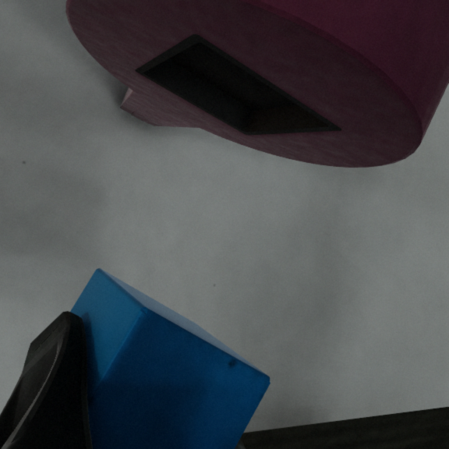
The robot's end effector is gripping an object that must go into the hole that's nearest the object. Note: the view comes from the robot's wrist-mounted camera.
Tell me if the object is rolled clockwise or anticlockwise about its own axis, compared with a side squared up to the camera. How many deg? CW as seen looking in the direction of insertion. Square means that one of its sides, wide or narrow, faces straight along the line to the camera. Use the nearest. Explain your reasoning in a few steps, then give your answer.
Across its leading end, its midline runs from (116, 282) to (229, 347)
Square to the camera, that would run from (114, 278) to (243, 359)
So it's rolled about 32° clockwise
Final answer: clockwise, 32°
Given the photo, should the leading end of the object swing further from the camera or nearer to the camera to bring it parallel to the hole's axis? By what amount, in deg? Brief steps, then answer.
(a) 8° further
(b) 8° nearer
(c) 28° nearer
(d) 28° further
Leading end at (176, 317)
30 mm back along its center line: (130, 397)
If it were straight, that would be at (140, 398)
The difference has a component of 5.8 px nearer to the camera
At about 1.33 px/mm, that's 5.8 / 1.33 = 4.4 mm
Its back end leans asin(4.4 / 30) = 8° that way, so its leading end points further from the camera
Final answer: b
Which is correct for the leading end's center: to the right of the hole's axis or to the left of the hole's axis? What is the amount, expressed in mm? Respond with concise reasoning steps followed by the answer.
Leading end at (176, 317), hole at (227, 97)
Gap along the axis ≈ 78.4 mm
Pushed straight in, it lands at (273, 99)
Its miss has a component of 43.4 px to the right
Scale that way ≈ 2.9 px/mm
Offset = 43.4 / 2.9 = 15.0 mm
Final answer: right, 15.0 mm
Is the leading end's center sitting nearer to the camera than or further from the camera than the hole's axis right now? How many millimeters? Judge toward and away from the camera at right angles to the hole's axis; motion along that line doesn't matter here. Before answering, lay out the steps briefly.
Leading end at (176, 317), hole at (227, 97)
Gap along the axis ≈ 78.4 mm
Pushed straight in, it lands at (273, 99)
Its miss has a component of 14.8 px nearer to the camera
Scale that way ≈ 1.0 px/mm
Offset = 14.8 / 1.0 = 14.8 mm
Final answer: nearer, 14.8 mm
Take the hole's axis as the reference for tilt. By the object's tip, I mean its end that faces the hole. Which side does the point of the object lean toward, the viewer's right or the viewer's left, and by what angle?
The viewer's right, 7°
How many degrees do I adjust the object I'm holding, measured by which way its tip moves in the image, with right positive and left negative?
-7°
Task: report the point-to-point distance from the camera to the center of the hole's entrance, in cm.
15.8 cm
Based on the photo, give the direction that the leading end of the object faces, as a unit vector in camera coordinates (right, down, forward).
[0.52, -0.85, 0.10]
